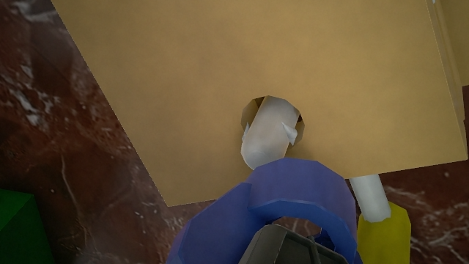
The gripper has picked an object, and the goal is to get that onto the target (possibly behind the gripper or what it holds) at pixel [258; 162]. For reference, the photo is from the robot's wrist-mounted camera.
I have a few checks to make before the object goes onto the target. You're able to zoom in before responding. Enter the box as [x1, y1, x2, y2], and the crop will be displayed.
[220, 64, 420, 264]
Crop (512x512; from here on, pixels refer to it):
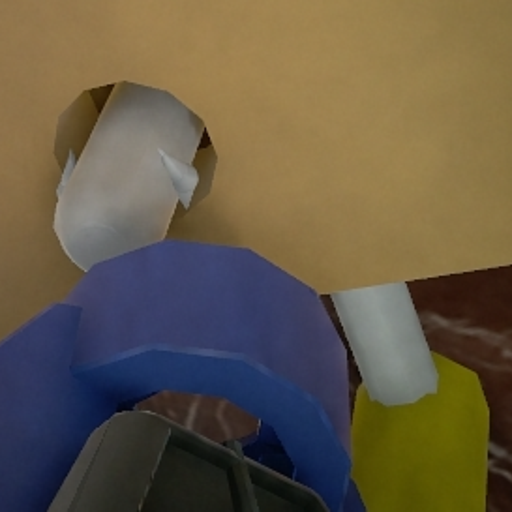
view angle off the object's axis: 38.5°
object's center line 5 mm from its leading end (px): (189, 404)

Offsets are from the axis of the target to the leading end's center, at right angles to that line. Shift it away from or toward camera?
Away

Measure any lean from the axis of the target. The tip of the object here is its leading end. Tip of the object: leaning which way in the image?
Left

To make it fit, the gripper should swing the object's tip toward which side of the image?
Right
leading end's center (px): (193, 359)
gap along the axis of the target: 11.3 mm

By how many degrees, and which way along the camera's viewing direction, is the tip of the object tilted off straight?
4.2° away from the camera

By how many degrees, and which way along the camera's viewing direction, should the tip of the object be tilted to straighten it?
4.2° toward the camera
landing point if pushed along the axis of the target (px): (221, 267)
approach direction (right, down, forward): [0.28, -0.54, 0.80]
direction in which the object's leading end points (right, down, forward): [0.15, -0.52, 0.84]
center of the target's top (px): (98, 251)
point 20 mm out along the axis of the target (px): (27, 418)
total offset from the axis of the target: 10.0 mm
